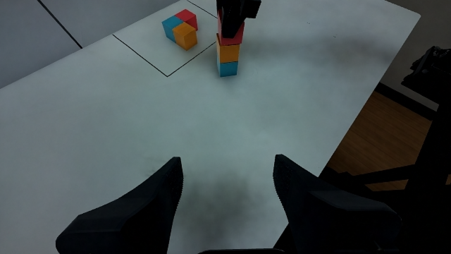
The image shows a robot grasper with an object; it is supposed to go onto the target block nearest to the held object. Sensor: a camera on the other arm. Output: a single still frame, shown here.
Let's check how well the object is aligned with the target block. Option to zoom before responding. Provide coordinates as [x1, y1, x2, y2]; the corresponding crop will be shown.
[180, 0, 280, 100]
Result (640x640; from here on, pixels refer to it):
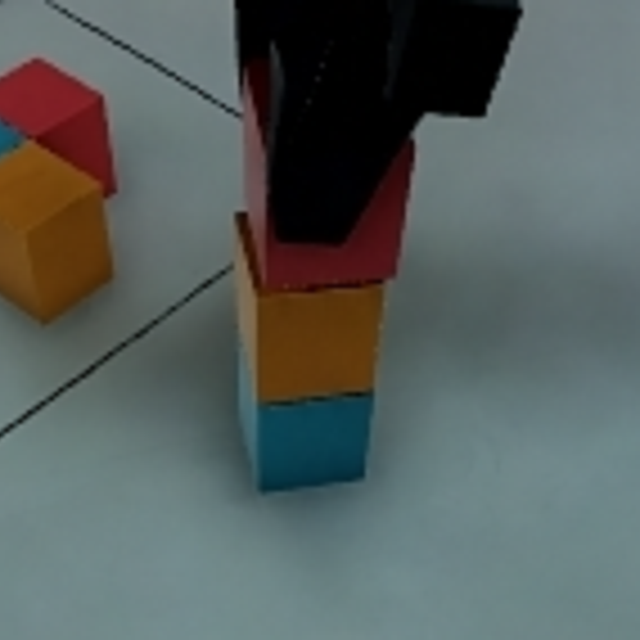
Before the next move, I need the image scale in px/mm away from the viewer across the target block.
2.1
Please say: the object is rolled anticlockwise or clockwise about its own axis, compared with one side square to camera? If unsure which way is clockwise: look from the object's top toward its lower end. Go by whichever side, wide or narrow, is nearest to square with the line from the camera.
Anticlockwise
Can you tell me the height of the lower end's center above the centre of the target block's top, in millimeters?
2.8 mm
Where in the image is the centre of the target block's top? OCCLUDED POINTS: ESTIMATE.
(308,247)
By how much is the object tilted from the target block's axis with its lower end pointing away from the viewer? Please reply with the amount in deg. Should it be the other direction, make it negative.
4
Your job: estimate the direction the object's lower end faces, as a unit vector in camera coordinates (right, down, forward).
[-0.04, 0.37, 0.93]
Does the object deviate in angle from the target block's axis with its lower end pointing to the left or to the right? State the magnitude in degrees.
Left, 1 degree
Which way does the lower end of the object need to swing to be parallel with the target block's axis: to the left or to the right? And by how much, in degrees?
Right, 1 degree
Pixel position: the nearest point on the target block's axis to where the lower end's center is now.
(308,238)
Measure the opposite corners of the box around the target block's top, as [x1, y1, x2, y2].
[233, 199, 387, 298]
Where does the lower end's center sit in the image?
(318,237)
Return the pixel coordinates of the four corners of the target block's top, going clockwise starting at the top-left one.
(233,211), (358,199), (387,284), (255,298)
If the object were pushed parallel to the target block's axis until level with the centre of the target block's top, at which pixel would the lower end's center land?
(318,246)
